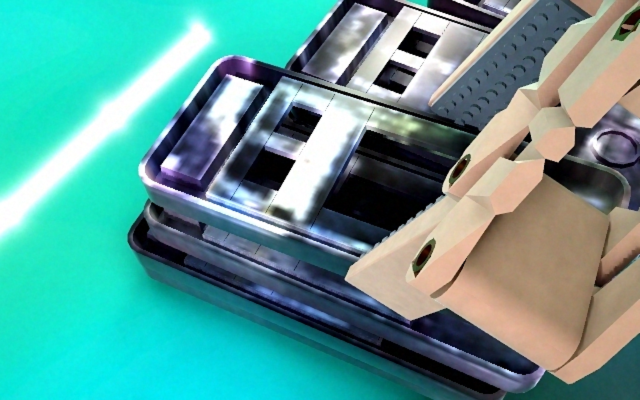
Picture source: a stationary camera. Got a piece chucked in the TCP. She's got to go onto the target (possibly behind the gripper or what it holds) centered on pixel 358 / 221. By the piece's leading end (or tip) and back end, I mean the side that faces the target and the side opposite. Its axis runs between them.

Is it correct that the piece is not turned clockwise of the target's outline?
Yes
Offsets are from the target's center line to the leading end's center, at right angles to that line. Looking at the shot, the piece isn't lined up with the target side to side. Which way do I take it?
Left
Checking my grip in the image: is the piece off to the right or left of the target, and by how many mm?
Right, 5.2 mm
